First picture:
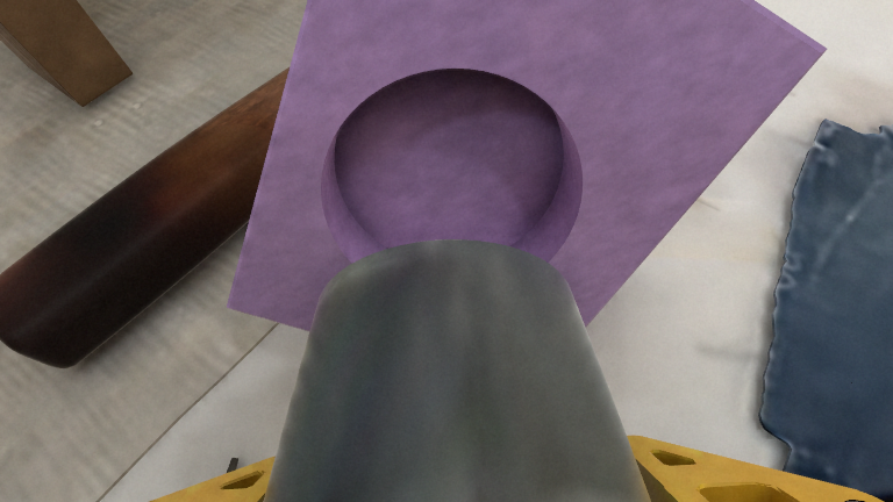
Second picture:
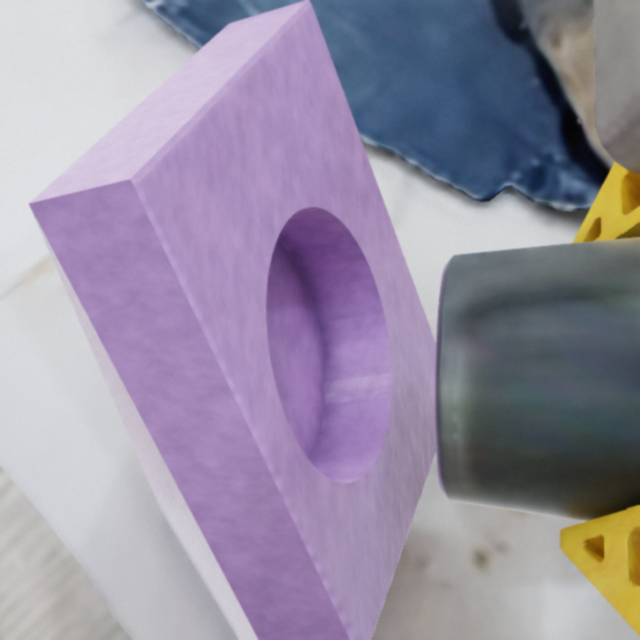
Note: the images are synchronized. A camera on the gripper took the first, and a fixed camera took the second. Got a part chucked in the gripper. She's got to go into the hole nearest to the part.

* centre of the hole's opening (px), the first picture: (452,204)
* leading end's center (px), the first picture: (445,311)
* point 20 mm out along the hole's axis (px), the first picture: (457,255)
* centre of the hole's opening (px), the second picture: (335,343)
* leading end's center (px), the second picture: (445,377)
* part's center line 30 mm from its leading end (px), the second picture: (591,380)
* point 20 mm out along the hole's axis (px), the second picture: (424,330)
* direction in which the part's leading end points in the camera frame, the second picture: [-0.98, -0.01, 0.19]
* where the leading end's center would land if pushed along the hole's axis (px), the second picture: (364,387)
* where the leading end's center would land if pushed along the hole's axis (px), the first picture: (442,258)
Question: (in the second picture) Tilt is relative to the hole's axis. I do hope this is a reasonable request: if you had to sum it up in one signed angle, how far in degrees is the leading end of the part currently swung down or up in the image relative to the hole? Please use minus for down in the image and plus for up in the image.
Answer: +9°
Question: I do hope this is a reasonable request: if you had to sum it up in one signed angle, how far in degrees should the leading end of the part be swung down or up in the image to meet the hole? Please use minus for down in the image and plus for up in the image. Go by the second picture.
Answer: -9°
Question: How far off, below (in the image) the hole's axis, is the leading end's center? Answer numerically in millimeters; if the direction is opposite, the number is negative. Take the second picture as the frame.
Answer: +10
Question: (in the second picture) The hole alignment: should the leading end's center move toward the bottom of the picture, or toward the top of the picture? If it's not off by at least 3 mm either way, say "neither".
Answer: up
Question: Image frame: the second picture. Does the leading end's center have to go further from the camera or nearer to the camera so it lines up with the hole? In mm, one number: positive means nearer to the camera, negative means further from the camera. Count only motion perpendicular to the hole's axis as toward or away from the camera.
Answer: +11
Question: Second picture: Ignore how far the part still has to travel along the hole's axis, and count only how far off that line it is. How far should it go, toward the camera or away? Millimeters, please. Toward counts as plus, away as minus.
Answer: +11 mm
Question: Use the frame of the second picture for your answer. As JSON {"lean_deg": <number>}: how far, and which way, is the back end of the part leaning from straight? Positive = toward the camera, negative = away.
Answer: {"lean_deg": -15}
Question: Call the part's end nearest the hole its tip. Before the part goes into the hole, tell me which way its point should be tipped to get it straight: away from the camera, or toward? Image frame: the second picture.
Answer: Away
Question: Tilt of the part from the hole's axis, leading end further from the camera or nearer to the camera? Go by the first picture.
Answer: nearer
